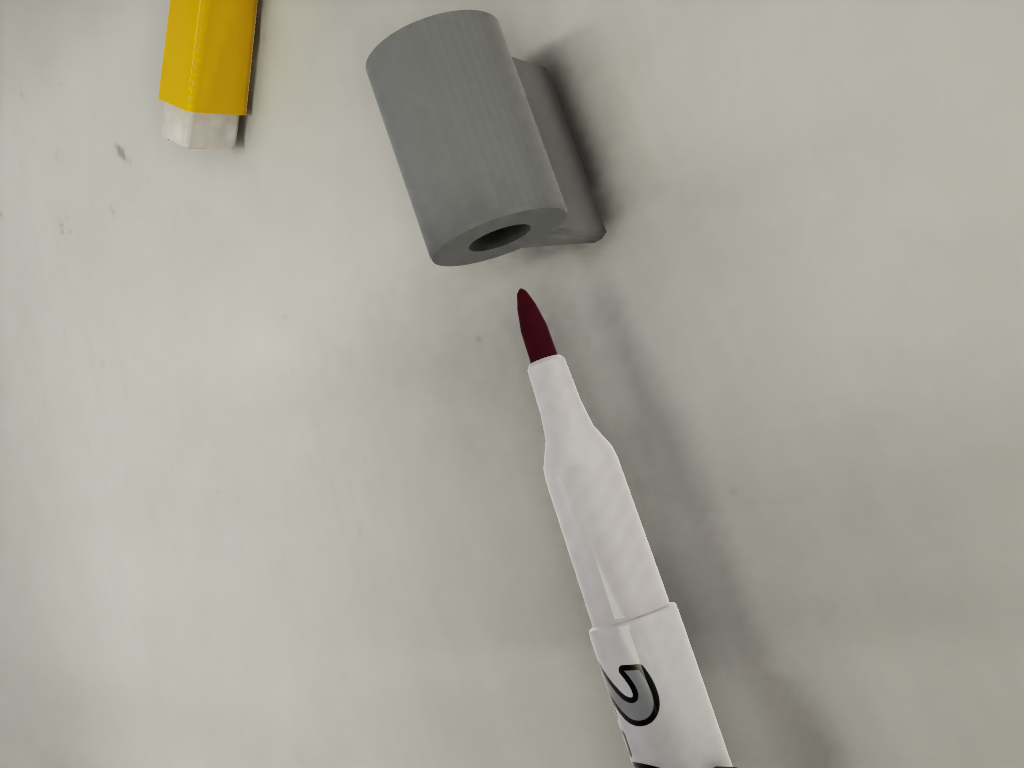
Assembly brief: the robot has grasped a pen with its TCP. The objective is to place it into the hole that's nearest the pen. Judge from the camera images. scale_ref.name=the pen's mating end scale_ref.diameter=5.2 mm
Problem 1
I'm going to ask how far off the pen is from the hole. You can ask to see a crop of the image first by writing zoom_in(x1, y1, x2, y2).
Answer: zoom_in(330, 80, 780, 530)
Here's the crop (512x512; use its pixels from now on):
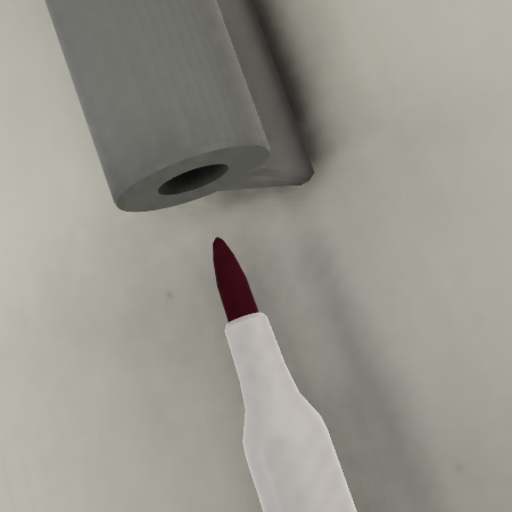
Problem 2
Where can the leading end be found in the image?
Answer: [216, 237]
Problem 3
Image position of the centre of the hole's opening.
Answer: [193, 179]
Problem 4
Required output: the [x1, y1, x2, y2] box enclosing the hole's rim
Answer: [157, 164, 228, 195]
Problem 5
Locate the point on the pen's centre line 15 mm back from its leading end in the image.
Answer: [262, 372]
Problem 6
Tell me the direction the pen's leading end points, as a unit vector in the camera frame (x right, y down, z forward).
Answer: [-0.31, -0.94, 0.14]
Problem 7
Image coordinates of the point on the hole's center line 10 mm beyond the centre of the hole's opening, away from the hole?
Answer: [223, 264]
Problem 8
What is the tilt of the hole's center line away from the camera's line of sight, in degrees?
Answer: 75
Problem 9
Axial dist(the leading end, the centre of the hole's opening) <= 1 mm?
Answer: no
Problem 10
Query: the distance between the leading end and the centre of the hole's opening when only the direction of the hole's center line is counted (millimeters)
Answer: 8
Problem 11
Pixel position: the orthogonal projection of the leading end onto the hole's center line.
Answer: [217, 248]
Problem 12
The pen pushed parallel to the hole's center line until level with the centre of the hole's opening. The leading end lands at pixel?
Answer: [191, 166]
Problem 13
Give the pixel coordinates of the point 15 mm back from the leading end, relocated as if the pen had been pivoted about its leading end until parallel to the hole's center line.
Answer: [264, 372]
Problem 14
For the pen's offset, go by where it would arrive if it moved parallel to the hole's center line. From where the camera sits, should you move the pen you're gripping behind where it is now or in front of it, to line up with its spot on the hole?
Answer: Behind
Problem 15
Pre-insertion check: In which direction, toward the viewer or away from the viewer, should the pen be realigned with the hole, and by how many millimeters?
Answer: Away from the viewer, 5 mm
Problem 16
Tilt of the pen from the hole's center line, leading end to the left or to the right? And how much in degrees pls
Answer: 1° right
